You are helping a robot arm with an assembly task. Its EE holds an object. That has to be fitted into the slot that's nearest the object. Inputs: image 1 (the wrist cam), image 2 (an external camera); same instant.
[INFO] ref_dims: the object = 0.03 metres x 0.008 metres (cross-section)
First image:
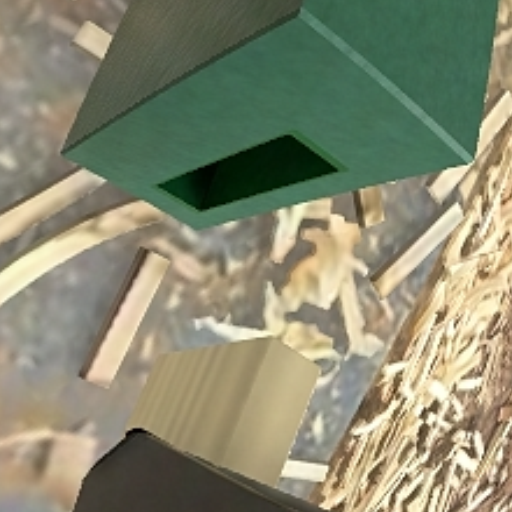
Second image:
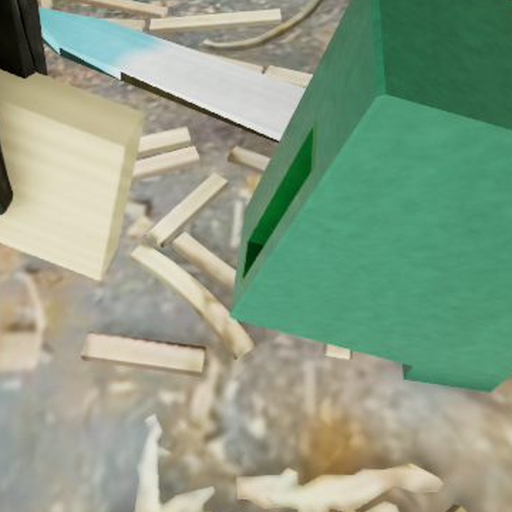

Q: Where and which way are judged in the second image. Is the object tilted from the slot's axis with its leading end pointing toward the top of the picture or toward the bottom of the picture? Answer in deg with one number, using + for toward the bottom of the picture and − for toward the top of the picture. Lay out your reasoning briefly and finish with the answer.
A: Leading end at [120, 207]
10 mm back along its center line: [58, 183]
If it were straight, that would be at [55, 190]
The difference has a component of 6.7 px toward the top of the picture
At about 6.69 px/mm, that's 6.7 / 6.69 = 1.0 mm
Its rear end leans asin(1.0 / 10) = 6° that way, so its leading end points toward the bottom of the picture
Answer: 6
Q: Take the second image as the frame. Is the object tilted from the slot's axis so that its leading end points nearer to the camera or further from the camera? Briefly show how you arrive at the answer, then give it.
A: If it were straight, the object would be seen about 95° from end-on
It's seen about 98° from end-on
Its rear end leans 98 - 95 = 3° further from the camera, so its leading end points nearer to the camera
Answer: nearer
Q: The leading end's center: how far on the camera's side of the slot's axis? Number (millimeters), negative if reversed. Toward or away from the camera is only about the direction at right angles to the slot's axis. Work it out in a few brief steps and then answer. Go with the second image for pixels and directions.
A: The second image: leading end at [120, 207], slot at [273, 212]
The first image: leading end at [230, 359], slot at [238, 177]
Let g be the gap along the axis, d the offset away from the second image's camera, and s the offset downward in the second image
s ≈ 5.4 mm
In the second image it looks 21.8 mm out along the axis: 0.98 g + 0.21 d - 0.01 s = 21.8
In the first image it looks 6.6 mm across the axis (right is positive): -0.92 d + 0.39 s = 6.6
Solving: g = 23.3 mm, d = -4.9 mm
Answer: 4.9
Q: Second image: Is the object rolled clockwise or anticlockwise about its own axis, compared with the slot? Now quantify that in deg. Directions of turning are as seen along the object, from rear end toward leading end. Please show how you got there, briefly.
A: Across its leading end, its midline runs from [110, 226] to [129, 190]
Matched to the slot, that would run from [110, 228] to [130, 188]
So it's rolled about 6° anticlockwise
Answer: anticlockwise, 6°
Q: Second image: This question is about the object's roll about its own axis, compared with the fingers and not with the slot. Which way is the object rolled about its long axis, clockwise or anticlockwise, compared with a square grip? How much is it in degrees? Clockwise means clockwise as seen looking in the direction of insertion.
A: anticlockwise, 7°
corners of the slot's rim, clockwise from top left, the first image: [155, 185], [288, 133], [340, 171], [200, 211]
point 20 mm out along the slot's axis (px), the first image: [192, 313]
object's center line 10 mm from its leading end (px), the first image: [201, 429]
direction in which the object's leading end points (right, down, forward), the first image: [0.39, -0.89, 0.24]
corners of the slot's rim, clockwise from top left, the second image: [313, 125], [311, 171], [242, 279], [248, 240]
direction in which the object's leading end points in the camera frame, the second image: [0.93, 0.36, -0.01]
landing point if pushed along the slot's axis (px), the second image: [270, 247]
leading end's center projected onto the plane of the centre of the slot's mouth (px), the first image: [280, 202]
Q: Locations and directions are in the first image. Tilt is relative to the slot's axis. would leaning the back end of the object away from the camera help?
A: yes
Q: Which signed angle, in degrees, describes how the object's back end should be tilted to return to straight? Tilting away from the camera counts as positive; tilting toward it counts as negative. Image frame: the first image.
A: +4°
